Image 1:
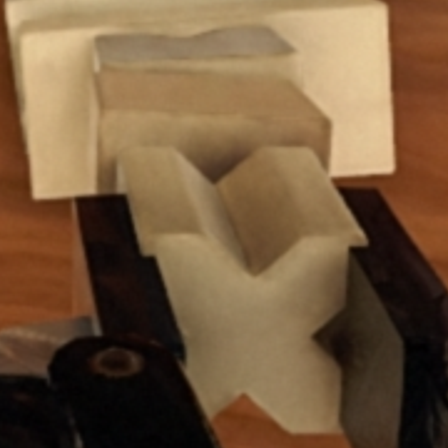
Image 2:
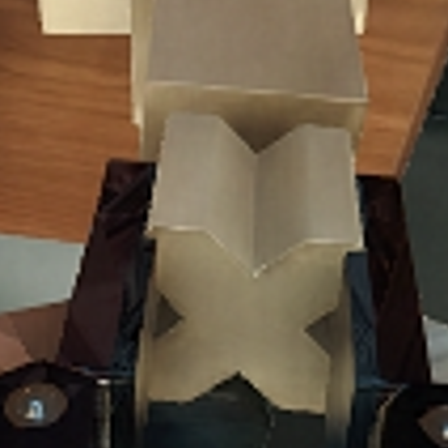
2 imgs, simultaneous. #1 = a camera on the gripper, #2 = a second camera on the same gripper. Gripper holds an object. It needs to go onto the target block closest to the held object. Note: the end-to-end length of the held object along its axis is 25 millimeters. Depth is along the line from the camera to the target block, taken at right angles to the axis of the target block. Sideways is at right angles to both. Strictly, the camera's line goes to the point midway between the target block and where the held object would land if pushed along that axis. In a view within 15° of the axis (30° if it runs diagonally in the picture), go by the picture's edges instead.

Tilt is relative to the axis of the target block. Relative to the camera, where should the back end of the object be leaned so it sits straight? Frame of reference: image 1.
Toward the camera

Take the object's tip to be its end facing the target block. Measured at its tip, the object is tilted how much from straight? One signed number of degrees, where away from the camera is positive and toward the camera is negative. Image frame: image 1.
-10°

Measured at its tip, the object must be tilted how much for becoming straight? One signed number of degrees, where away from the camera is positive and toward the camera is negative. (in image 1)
+10°

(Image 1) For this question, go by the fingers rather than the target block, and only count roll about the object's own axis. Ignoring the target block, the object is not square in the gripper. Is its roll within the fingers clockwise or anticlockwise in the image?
Clockwise

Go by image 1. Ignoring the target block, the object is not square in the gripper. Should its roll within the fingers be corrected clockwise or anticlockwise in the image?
Anticlockwise
